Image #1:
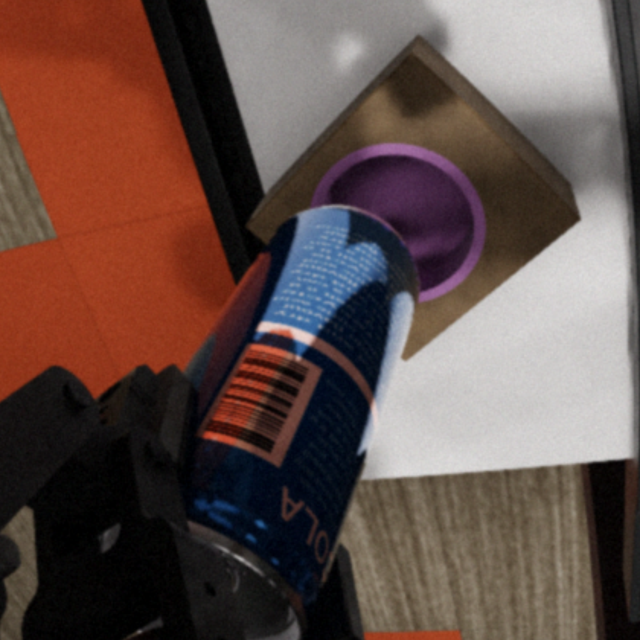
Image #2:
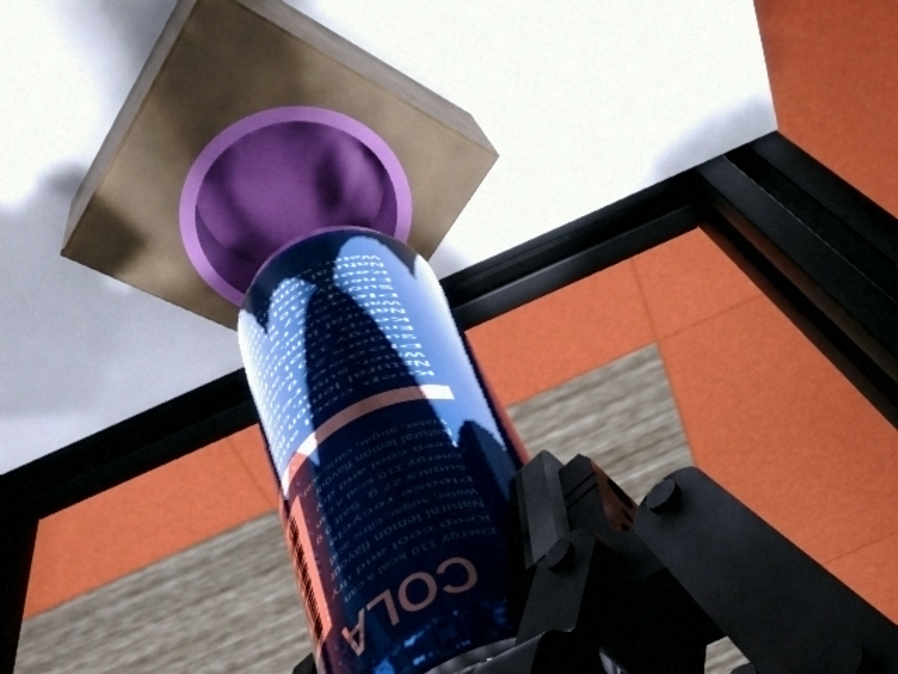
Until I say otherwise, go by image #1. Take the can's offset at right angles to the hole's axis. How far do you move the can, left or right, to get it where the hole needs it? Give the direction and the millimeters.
12.9 mm right
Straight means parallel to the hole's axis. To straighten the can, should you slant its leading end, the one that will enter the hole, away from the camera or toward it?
away
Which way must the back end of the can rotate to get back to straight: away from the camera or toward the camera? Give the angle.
Toward the camera, 5°
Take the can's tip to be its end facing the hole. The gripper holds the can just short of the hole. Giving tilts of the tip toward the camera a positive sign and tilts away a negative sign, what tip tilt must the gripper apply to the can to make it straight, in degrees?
-5°
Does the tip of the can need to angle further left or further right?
Further left
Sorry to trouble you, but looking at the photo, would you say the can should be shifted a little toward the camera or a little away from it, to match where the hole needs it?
toward
